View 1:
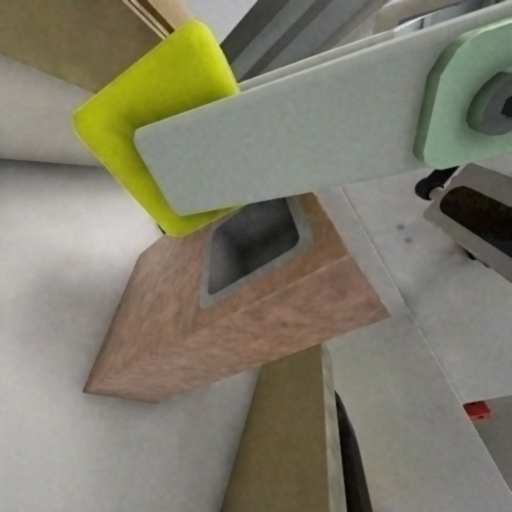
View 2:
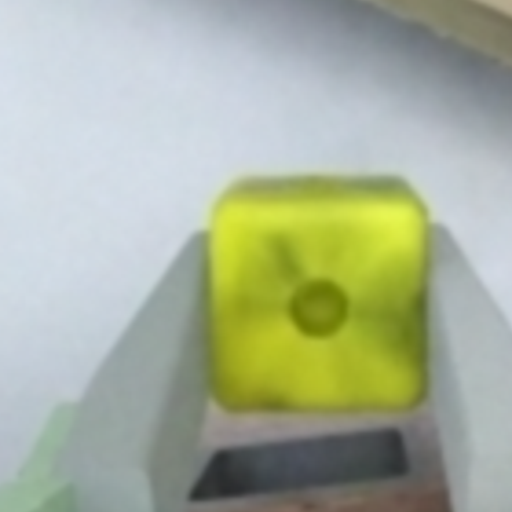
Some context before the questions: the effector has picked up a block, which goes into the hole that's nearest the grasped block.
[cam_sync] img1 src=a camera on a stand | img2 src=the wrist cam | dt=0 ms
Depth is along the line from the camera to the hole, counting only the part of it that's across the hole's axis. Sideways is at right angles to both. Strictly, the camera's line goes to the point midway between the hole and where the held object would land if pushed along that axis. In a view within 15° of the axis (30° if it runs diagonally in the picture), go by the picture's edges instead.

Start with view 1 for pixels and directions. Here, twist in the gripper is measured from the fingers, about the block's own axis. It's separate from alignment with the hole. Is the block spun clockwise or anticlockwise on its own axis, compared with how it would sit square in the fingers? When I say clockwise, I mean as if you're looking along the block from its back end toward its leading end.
anticlockwise

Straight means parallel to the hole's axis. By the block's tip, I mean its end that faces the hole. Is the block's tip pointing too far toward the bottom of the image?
Yes

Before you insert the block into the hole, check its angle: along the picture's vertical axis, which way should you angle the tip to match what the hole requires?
Up

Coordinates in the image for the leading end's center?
[227, 195]

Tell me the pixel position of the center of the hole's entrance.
[246, 235]

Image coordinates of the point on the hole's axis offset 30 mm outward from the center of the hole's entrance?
[178, 173]

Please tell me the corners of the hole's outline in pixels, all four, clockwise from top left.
[212, 231], [279, 181], [301, 242], [206, 298]

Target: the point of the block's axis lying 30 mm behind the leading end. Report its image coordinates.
[164, 96]

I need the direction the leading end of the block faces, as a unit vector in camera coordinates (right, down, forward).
[0.46, 0.69, 0.56]

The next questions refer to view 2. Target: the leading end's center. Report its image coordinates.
[318, 380]

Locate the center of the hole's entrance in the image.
[303, 461]

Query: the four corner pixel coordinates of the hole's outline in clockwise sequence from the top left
[216, 449], [399, 427], [411, 475], [183, 503]

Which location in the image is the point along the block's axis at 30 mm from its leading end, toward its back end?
[319, 212]

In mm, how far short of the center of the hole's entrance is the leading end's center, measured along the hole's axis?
14.4 mm

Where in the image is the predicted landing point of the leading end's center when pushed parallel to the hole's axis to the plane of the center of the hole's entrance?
[328, 463]

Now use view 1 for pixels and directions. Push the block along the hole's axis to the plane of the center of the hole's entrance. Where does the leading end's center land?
[253, 222]
